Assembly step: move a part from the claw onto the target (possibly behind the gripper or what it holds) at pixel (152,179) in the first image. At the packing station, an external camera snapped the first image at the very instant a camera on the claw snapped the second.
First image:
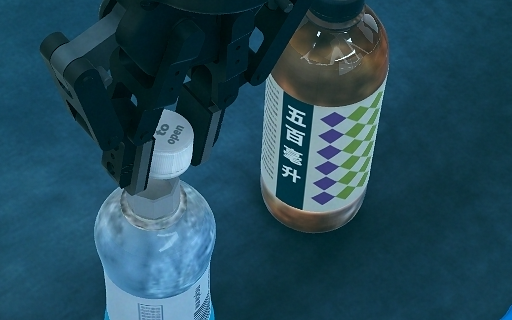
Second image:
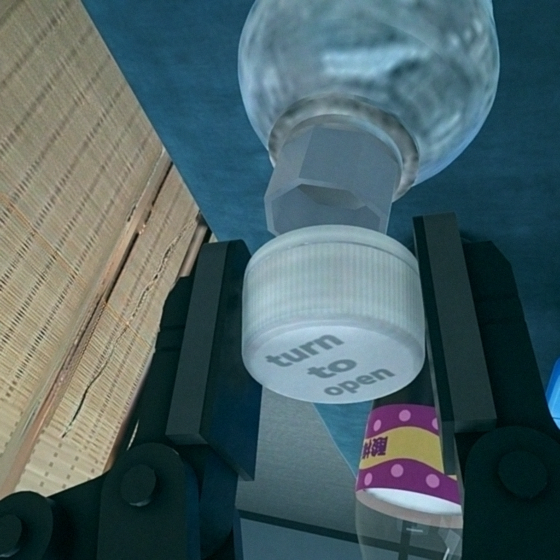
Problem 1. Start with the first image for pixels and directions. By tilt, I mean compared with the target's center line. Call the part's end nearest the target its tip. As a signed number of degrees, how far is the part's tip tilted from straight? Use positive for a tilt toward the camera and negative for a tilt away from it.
+8°
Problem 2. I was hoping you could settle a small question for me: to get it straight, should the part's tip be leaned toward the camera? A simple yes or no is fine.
No
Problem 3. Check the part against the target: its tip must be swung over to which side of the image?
Right
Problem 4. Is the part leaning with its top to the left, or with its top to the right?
Top to the right
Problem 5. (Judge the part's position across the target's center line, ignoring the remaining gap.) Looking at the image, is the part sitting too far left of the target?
No
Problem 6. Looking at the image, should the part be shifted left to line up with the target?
Yes
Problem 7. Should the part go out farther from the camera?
No
